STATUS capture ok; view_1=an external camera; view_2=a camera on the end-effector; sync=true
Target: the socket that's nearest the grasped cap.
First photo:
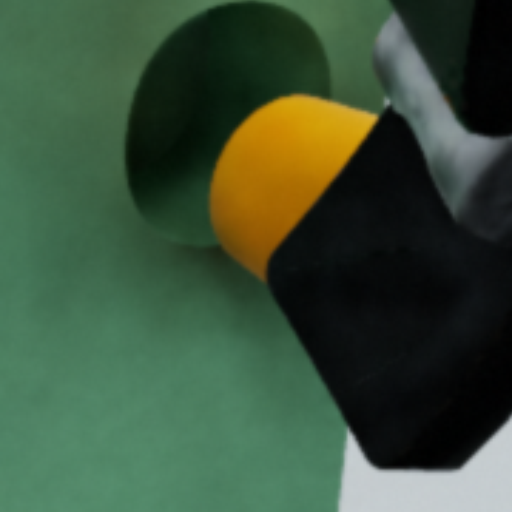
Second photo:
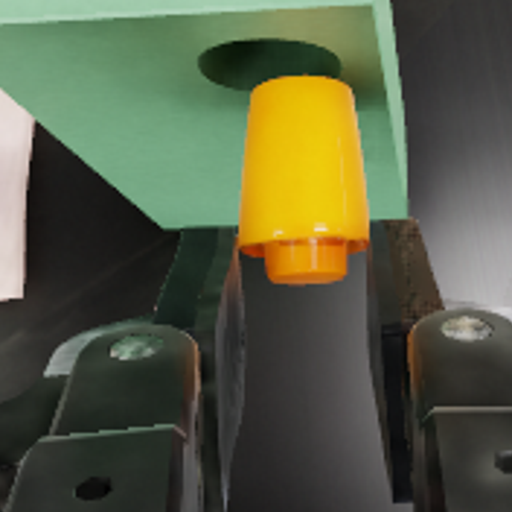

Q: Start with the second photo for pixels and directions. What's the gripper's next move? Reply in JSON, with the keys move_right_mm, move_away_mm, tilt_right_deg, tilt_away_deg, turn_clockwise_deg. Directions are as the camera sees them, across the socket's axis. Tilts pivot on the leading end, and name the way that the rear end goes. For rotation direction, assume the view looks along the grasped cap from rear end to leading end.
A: {"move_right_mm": -4.6, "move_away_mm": -3.9, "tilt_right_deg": -1, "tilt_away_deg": -1, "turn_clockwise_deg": 0}
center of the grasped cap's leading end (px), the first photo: (278, 180)
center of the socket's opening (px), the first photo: (229, 123)
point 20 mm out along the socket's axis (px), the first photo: (381, 196)
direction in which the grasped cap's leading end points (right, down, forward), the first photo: [-0.69, -0.32, 0.65]
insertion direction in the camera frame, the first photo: [-0.68, -0.30, 0.67]
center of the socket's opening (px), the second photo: (270, 67)
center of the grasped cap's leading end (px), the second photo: (301, 91)
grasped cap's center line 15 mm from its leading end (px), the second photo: (303, 190)
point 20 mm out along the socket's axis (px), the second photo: (268, 202)
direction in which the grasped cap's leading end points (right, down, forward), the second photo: [-0.04, -0.93, 0.36]
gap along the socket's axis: 2 mm
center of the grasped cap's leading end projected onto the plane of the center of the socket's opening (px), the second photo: (301, 77)
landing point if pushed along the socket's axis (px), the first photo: (262, 172)
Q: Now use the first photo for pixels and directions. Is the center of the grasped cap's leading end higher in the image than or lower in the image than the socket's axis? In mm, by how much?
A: lower, 2 mm
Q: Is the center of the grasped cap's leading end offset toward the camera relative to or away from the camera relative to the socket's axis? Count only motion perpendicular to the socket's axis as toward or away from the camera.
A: away
